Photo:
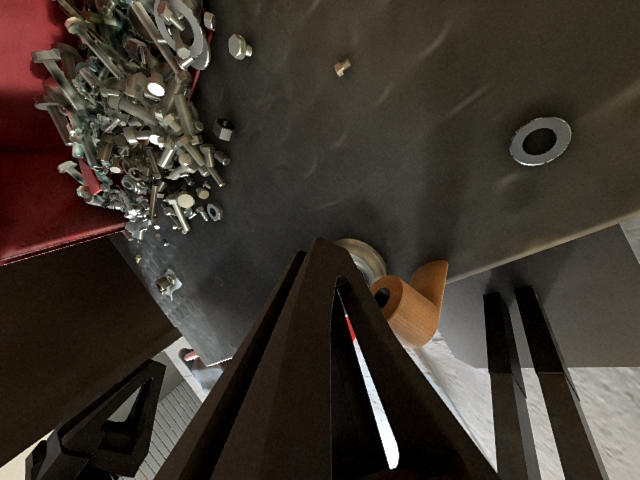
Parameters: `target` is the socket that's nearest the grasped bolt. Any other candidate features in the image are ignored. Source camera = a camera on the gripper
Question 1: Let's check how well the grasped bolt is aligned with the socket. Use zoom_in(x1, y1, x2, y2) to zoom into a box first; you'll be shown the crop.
zoom_in(330, 260, 430, 360)
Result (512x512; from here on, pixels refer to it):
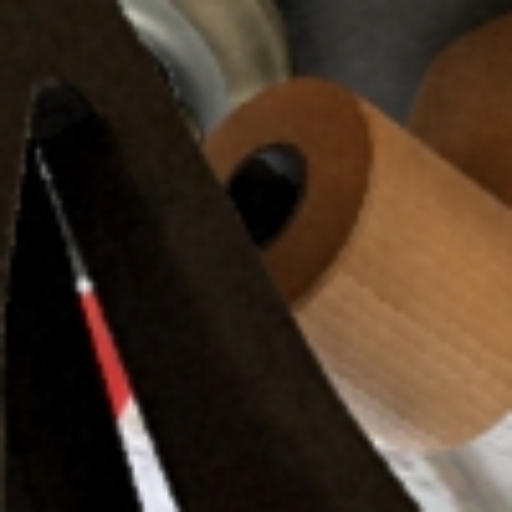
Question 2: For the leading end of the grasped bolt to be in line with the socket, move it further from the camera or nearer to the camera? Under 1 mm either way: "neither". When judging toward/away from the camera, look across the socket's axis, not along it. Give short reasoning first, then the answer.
Leading end at (181, 146), socket at (259, 197)
Gap along the axis ≈ 8.9 mm
Pushed straight in, it lands at (261, 202)
Its miss has a component of 3.9 px nearer to the camera
Scale that way ≈ 7.83 px/mm
Offset = 3.9 / 7.83 = 0.5 mm
Answer: neither
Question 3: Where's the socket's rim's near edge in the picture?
(288, 217)
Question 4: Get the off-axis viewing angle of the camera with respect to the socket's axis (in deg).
54°
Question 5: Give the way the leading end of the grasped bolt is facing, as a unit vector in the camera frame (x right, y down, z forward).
[0.77, 0.50, 0.39]
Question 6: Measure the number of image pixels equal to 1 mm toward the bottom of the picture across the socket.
12.4
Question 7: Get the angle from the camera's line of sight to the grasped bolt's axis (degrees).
51°
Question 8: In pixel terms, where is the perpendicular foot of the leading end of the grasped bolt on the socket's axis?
(179, 142)
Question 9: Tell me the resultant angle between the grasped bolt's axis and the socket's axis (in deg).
7°
